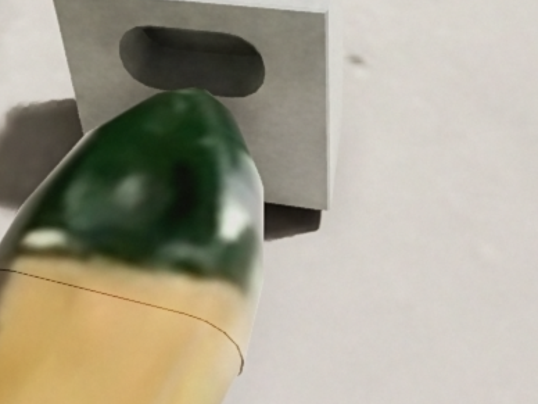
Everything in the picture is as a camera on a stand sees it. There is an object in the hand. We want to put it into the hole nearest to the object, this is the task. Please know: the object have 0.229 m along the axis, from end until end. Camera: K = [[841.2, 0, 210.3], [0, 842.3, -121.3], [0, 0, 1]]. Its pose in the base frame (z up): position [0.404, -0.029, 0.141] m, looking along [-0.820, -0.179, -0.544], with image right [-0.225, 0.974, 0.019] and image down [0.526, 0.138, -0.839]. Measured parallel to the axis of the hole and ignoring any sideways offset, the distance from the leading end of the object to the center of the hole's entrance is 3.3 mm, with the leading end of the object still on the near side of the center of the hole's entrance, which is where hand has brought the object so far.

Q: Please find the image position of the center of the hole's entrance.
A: [190, 62]

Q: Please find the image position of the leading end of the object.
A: [200, 95]

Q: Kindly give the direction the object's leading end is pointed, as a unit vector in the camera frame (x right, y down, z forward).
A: [0.29, -0.51, 0.81]

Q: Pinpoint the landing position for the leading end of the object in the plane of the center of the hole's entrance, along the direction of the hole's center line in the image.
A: [204, 81]

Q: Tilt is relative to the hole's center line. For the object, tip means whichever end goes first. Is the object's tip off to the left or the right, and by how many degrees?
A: The right, 4°

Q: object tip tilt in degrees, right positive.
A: 4

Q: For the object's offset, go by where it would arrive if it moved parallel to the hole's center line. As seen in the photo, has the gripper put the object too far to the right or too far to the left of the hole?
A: It has put it too far to the right.

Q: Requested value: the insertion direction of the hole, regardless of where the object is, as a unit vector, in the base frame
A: [-1.00, 0.00, 0.00]

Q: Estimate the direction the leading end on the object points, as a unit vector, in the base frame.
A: [-1.00, 0.07, 0.00]

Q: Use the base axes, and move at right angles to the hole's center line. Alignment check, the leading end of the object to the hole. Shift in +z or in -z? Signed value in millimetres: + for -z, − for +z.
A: -4.1

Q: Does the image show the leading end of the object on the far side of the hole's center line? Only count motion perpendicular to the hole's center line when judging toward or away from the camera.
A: yes
